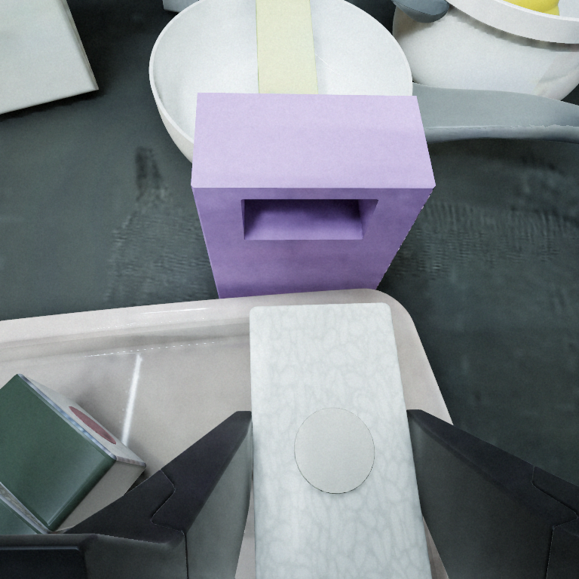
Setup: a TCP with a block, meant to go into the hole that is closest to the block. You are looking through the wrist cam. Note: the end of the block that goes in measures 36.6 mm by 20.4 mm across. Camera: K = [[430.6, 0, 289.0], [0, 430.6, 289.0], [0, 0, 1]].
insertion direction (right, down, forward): [-0.04, -0.91, 0.41]

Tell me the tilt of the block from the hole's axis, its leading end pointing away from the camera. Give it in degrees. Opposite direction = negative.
-1
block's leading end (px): (315, 316)

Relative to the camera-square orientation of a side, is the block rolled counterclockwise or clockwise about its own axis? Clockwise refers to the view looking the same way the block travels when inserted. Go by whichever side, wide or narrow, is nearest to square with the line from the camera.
clockwise
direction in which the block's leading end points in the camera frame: [-0.05, -0.92, 0.40]
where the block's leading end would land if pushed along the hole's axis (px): (310, 232)
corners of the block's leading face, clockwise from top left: (249, 304), (389, 301), (370, 326), (250, 330)

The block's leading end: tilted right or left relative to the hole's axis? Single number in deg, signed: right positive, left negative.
-1
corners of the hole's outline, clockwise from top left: (240, 199), (378, 199), (362, 239), (244, 240)

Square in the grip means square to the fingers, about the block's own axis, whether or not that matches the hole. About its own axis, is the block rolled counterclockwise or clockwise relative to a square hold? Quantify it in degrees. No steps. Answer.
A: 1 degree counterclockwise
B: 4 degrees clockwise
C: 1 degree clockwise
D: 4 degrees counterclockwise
B

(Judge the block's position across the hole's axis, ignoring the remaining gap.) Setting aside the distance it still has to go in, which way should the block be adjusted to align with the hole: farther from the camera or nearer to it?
Nearer

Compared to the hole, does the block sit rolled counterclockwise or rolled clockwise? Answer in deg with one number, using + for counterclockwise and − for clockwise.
-1

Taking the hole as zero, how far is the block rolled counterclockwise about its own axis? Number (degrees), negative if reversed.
-1
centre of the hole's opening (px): (307, 221)
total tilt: 1 degree
